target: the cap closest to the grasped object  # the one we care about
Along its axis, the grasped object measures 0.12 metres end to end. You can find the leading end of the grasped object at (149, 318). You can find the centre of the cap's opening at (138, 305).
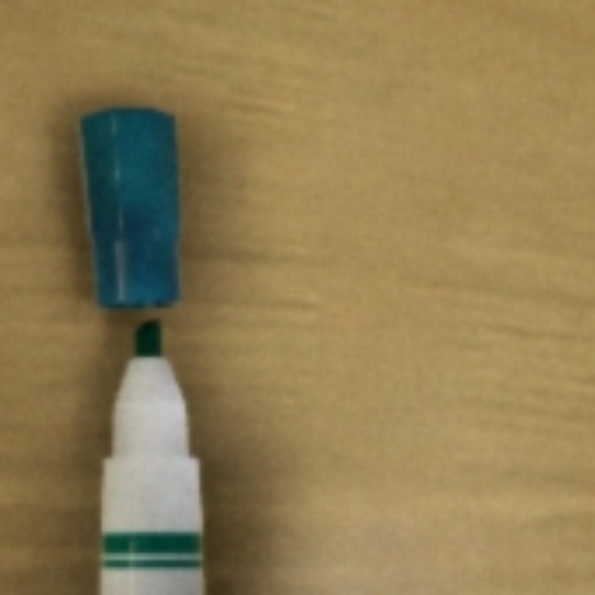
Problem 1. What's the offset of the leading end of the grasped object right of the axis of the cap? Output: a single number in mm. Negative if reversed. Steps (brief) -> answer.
Leading end at (149, 318), cap at (138, 305)
Gap along the axis ≈ 2.2 mm
Pushed straight in, it lands at (148, 306)
Its miss has a component of 9.9 px right
Scale that way ≈ 5.88 px/mm
Offset = 9.9 / 5.88 = 1.7 mm
Answer: 1.7
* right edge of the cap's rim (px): (177, 304)
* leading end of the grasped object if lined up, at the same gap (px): (139, 318)
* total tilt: 10 degrees
